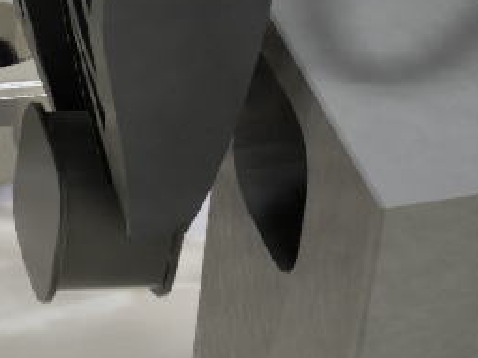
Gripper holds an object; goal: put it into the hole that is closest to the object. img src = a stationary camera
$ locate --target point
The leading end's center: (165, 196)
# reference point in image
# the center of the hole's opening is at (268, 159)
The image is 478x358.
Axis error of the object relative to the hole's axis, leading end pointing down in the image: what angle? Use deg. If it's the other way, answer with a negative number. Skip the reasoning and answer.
6
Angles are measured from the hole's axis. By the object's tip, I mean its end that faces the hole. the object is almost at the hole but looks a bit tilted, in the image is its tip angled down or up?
its tip is angled down.
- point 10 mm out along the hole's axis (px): (207, 168)
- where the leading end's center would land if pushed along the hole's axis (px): (251, 183)
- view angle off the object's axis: 73°
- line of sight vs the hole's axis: 72°
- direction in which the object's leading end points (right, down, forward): [0.97, -0.04, 0.25]
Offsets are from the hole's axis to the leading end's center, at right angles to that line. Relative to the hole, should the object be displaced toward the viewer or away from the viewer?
Toward the viewer
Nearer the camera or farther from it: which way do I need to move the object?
Nearer the camera.
